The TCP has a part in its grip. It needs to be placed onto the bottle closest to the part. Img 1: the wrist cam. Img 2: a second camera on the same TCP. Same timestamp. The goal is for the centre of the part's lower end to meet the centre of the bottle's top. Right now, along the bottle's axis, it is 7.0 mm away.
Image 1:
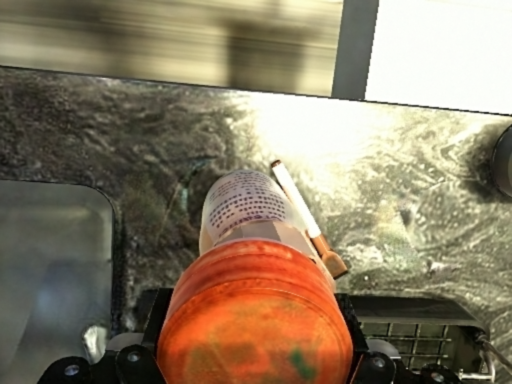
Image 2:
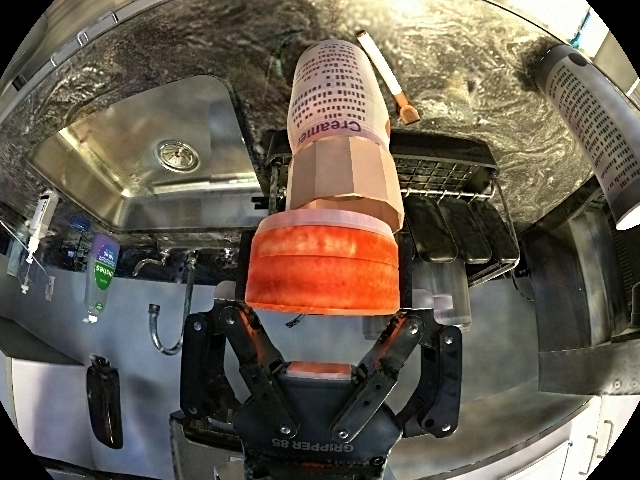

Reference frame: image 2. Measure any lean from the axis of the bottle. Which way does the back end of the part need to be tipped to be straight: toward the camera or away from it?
The back end needs to be tipped toward the camera.
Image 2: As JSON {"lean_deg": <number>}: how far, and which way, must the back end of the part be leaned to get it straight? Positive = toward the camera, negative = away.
{"lean_deg": 8}
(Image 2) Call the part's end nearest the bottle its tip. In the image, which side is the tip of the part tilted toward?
Right
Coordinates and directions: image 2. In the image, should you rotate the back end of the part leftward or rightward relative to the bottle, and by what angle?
Rightward, 3°
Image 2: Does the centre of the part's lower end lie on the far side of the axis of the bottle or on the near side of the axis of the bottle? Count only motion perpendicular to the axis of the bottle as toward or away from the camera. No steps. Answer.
Near side
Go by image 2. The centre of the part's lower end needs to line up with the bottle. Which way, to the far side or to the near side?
Far side
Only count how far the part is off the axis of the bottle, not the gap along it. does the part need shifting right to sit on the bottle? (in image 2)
yes
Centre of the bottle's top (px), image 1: [271, 308]
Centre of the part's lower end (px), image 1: [252, 302]
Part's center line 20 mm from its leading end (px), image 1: [253, 333]
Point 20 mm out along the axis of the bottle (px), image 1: [278, 333]
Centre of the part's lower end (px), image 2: [325, 233]
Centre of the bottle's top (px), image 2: [344, 226]
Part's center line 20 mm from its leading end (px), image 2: [323, 273]
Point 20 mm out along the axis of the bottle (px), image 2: [346, 262]
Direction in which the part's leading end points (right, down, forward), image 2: [0.05, -0.97, 0.25]
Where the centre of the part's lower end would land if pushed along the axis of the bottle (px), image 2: [325, 220]
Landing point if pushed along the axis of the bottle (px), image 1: [250, 294]
